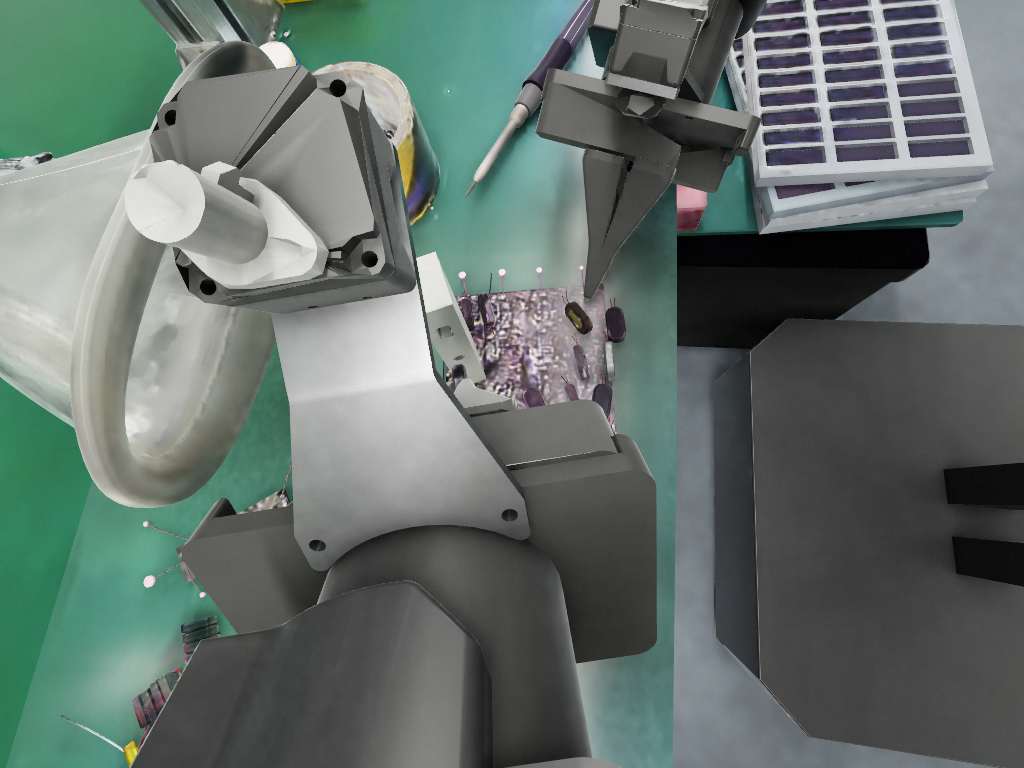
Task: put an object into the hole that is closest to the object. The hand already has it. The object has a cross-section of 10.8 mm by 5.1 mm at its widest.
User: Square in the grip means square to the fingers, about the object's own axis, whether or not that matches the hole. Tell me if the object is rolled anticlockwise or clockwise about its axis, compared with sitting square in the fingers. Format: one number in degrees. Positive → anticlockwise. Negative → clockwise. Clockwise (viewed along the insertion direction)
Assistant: 0
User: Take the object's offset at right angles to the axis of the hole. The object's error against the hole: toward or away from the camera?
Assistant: Away
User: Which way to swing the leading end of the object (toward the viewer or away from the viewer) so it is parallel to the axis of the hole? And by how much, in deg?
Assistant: away, 1°
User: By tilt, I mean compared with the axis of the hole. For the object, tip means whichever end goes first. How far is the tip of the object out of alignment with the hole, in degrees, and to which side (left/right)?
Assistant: 10 degrees, right
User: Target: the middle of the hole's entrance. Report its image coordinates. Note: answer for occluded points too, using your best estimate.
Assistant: (444, 332)
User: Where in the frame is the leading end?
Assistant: (458, 365)
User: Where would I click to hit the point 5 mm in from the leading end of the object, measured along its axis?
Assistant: (459, 375)
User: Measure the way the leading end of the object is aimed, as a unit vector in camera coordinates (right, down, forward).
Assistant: [-0.15, -0.95, 0.27]
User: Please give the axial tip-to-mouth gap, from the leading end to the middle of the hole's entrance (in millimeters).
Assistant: 13.2 mm
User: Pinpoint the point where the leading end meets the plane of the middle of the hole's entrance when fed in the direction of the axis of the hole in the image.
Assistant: (450, 339)
